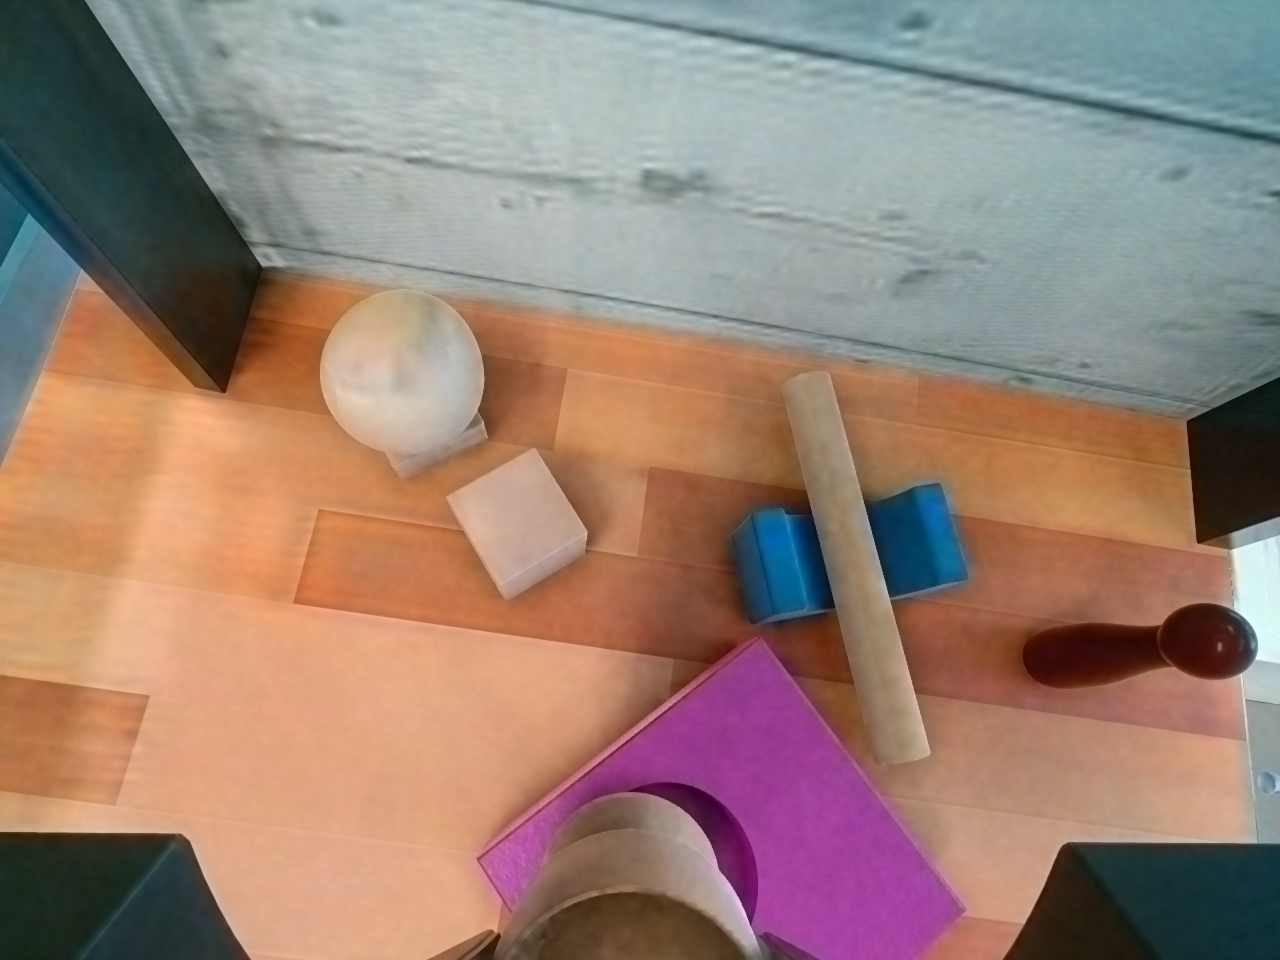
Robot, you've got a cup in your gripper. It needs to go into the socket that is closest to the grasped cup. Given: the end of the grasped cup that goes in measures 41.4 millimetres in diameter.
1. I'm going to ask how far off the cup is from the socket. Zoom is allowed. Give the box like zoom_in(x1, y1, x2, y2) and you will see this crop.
zoom_in(380, 480, 860, 960)
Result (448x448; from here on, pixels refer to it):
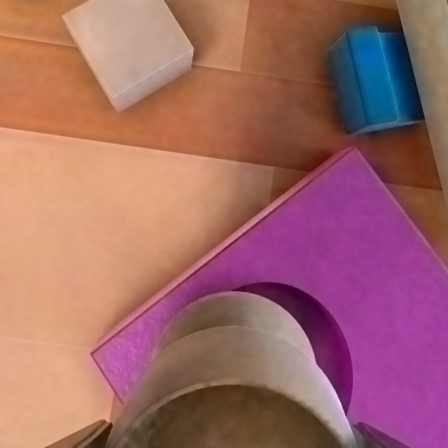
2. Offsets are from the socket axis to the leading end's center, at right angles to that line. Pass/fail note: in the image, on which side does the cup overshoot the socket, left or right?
Left
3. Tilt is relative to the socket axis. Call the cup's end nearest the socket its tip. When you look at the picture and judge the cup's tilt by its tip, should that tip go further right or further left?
The tip should go further left.
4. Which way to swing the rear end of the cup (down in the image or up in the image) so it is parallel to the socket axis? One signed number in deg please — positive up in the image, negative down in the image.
12.3
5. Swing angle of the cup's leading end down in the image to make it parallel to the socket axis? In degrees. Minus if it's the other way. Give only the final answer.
12.3
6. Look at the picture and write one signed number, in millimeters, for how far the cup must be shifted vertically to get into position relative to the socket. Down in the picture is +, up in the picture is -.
+3.1 mm
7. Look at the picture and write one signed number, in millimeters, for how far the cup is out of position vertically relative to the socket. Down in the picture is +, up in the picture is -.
-3.1 mm
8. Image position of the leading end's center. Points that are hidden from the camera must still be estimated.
(233, 374)
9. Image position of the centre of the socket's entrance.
(267, 375)
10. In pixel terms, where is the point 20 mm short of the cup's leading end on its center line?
(232, 414)
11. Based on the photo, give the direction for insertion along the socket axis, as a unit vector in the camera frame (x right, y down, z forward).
[-0.09, 0.29, 0.95]
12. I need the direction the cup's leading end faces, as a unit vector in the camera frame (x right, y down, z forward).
[-0.01, 0.08, 1.00]
